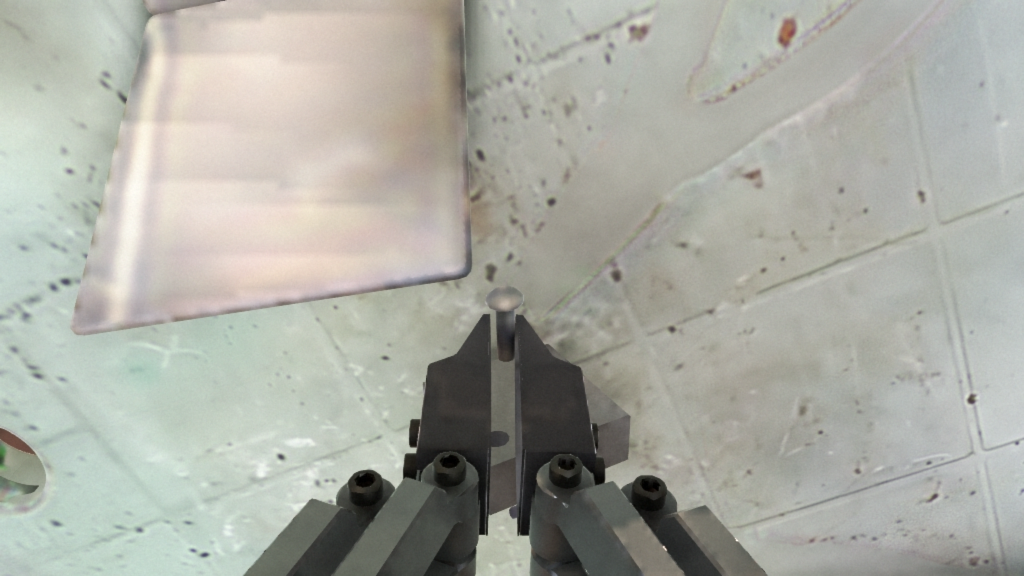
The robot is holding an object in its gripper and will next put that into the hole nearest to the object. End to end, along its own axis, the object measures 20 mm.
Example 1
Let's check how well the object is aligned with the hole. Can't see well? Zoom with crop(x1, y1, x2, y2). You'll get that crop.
crop(340, 200, 610, 470)
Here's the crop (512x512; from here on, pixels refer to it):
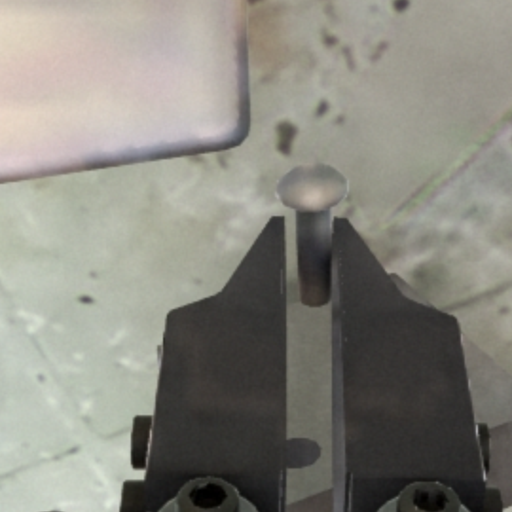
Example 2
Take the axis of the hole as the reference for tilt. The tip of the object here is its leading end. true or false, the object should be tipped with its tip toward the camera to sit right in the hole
true
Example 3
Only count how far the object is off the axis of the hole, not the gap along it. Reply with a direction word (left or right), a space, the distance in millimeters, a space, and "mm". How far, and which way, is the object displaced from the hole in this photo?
right 3.6 mm
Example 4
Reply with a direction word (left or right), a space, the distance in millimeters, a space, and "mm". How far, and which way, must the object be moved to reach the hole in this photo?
left 3.6 mm
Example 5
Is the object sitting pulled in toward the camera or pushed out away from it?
Pulled in toward the camera, 1.6 mm.
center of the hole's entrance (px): (297, 452)
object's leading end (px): (316, 296)
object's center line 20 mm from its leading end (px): (312, 175)
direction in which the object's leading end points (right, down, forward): [0.02, 0.81, 0.58]
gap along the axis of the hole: 27.4 mm
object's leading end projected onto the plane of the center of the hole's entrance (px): (322, 458)
